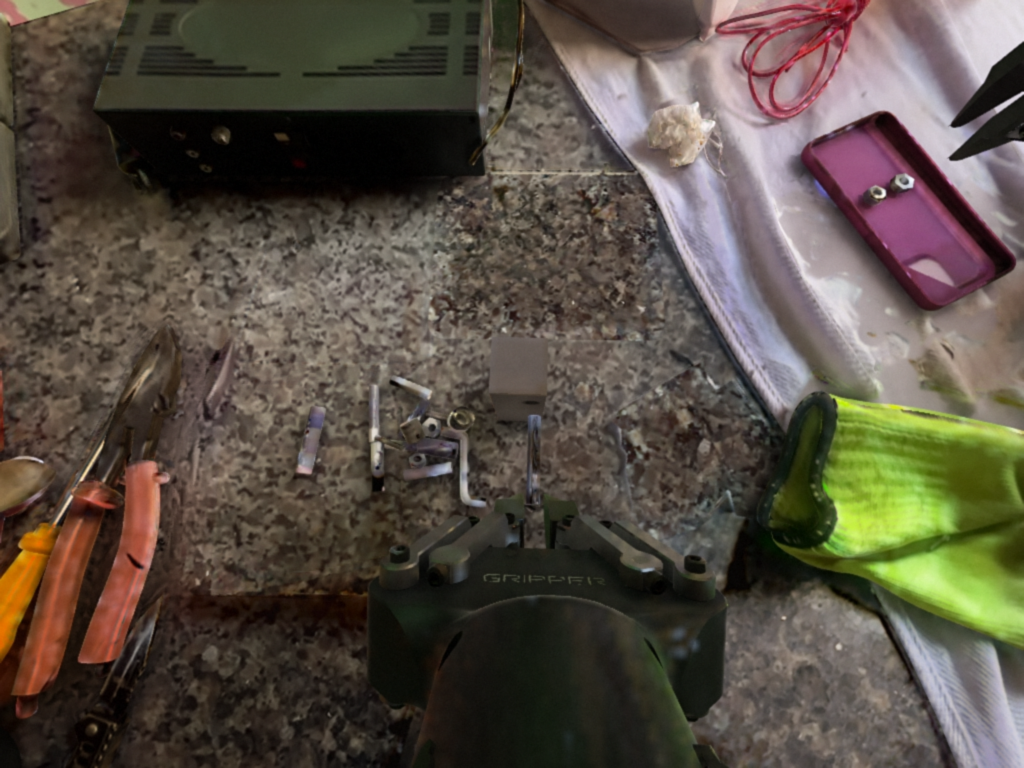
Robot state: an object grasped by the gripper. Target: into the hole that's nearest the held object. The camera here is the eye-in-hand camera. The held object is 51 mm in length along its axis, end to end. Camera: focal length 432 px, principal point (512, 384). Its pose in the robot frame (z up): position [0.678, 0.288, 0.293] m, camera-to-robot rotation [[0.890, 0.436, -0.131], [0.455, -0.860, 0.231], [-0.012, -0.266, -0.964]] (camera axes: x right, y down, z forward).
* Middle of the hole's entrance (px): (531, 402)
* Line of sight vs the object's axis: 79°
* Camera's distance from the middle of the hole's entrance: 24.2 cm
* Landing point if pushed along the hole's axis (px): (534, 402)
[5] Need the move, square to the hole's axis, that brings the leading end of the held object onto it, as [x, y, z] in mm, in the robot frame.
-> [-1.9, -0.9, -2.5]
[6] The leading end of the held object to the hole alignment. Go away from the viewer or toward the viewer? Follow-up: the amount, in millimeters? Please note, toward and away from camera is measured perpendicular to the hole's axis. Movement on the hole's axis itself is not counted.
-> Hard to tell from this view: somewhere between 1 mm toward and 10 mm away. A closer look or another angle would help.
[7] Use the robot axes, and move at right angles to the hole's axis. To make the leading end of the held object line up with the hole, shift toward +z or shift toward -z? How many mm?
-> Hard to tell from this view: somewhere between 8 mm -z and 3 mm +z. I'd look again from closer, or from another side.
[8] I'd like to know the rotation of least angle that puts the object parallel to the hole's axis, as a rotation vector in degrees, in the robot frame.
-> [0, 0, 0]
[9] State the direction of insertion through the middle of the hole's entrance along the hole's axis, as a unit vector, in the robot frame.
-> [-0.42, 0.91, 0.00]
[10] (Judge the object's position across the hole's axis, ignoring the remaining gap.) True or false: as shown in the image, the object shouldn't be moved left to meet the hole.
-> False
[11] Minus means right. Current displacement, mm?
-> -2 mm
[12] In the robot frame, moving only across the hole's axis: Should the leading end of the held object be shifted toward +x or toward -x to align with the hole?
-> -x
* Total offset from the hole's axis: 3 mm
